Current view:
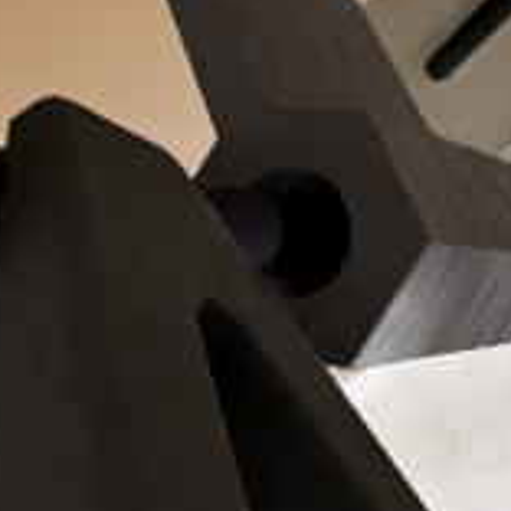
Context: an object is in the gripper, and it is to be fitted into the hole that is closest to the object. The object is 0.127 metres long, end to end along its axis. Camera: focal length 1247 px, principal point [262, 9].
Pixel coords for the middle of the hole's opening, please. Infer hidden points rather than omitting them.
[290, 232]
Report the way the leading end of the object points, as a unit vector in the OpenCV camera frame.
[0.41, 0.20, 0.89]
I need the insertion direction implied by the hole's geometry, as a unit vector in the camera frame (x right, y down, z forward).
[0.41, 0.20, 0.89]
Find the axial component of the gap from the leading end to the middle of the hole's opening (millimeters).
2 mm
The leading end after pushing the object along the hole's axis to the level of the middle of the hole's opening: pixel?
[260, 232]
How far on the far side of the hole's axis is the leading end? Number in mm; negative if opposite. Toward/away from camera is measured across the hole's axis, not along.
3
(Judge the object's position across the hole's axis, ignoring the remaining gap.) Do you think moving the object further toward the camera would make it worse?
No
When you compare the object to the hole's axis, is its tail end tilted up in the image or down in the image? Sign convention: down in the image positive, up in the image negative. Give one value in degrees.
0
